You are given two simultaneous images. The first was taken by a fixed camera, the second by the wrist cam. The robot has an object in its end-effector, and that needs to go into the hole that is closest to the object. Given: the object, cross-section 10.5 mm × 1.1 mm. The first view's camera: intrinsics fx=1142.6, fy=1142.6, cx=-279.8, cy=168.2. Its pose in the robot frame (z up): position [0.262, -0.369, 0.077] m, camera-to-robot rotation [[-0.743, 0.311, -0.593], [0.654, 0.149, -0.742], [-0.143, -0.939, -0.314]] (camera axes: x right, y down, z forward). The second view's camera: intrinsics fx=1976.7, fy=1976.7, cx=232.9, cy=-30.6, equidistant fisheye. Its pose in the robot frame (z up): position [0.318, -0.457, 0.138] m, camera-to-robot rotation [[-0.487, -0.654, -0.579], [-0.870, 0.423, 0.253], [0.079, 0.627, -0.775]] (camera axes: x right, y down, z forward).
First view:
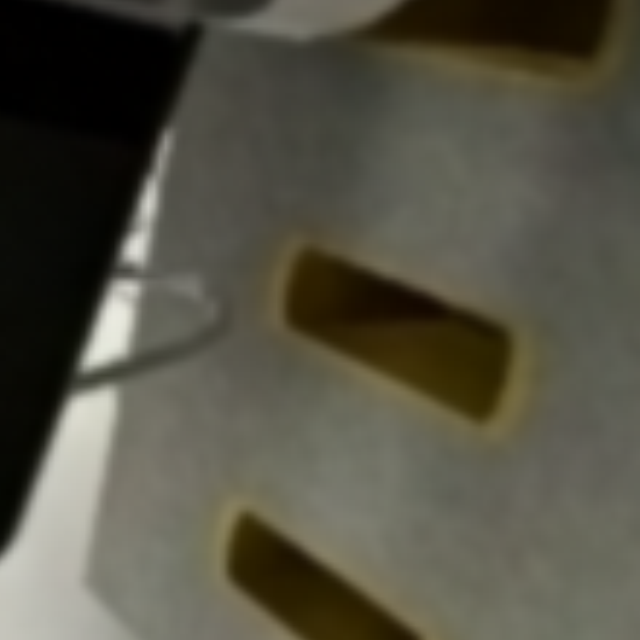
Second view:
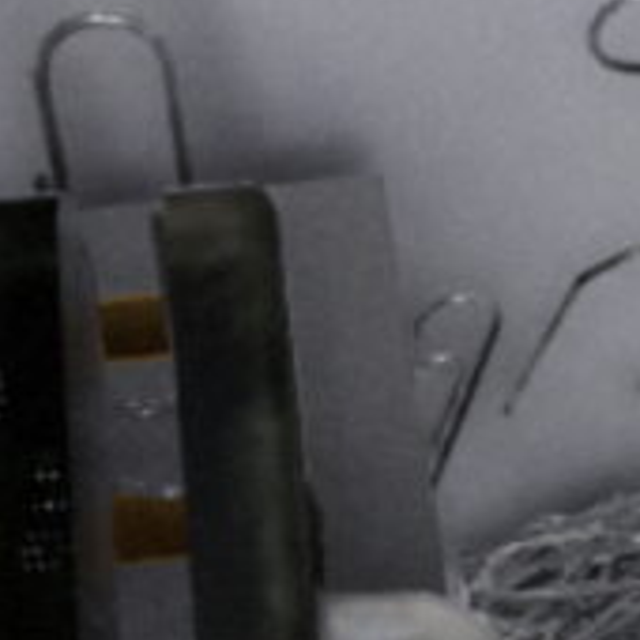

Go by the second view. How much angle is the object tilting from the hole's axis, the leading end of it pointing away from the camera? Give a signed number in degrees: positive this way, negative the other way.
-15
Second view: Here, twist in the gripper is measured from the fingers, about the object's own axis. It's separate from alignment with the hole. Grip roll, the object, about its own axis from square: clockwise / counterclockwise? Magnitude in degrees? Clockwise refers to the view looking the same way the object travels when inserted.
Counterclockwise, 1°
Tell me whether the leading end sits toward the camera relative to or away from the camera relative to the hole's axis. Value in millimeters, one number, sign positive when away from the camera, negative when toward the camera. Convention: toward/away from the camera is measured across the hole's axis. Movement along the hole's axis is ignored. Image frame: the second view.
-3
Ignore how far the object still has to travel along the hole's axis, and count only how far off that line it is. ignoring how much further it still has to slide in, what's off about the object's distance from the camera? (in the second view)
it's too close
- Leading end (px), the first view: [212, 286]
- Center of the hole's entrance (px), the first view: [386, 326]
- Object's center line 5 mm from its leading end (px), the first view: [134, 310]
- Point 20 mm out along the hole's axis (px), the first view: [103, 340]
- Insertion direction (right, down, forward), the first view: [0.95, 0.01, 0.32]
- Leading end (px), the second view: [173, 496]
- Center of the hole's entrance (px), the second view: [180, 523]
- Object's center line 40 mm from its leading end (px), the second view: [104, 122]
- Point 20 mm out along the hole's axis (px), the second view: [151, 431]
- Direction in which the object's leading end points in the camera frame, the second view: [0.09, 0.78, 0.62]
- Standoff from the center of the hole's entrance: 13 mm
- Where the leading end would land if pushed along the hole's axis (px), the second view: [190, 551]
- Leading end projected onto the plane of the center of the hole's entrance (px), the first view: [387, 280]
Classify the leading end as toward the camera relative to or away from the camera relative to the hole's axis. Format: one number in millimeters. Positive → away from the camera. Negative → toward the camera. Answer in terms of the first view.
0
